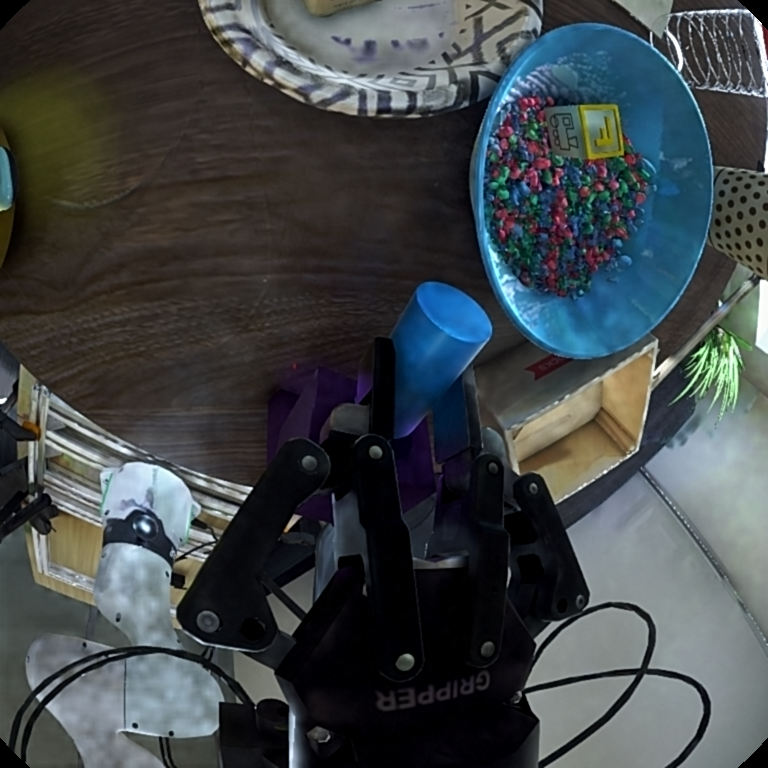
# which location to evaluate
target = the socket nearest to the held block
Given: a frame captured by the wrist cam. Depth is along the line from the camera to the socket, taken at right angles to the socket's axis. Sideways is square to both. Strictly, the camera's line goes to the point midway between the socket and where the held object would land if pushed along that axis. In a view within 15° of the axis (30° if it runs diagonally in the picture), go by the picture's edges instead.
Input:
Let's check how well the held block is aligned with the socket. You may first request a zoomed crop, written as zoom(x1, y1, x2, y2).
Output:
zoom(320, 230, 570, 480)
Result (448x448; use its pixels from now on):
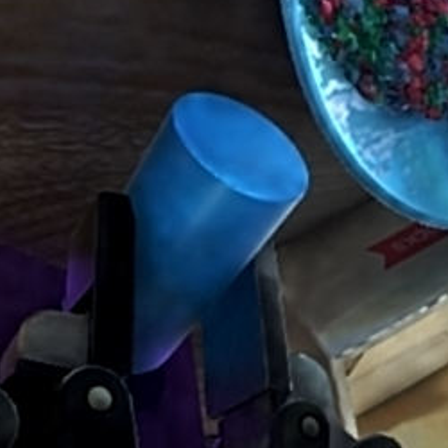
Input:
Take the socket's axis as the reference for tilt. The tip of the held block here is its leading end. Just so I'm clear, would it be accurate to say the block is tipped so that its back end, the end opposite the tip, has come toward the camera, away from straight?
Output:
Yes
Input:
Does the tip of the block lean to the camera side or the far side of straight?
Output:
It leans to the far side, by 9°.
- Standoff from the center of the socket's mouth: 0.46 cm
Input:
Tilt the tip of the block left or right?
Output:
Left
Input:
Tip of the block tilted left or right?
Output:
Right
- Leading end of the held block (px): [118, 323]
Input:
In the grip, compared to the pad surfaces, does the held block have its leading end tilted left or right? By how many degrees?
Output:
0°
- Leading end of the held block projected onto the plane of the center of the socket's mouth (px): [108, 333]
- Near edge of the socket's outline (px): [79, 390]
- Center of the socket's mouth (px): [111, 355]
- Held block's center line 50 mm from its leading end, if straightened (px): [247, 180]
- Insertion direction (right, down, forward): [-0.52, 0.62, 0.59]
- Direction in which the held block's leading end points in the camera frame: [-0.38, 0.60, 0.70]
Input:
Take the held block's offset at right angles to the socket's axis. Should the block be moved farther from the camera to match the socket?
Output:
No
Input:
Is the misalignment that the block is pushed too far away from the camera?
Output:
Yes
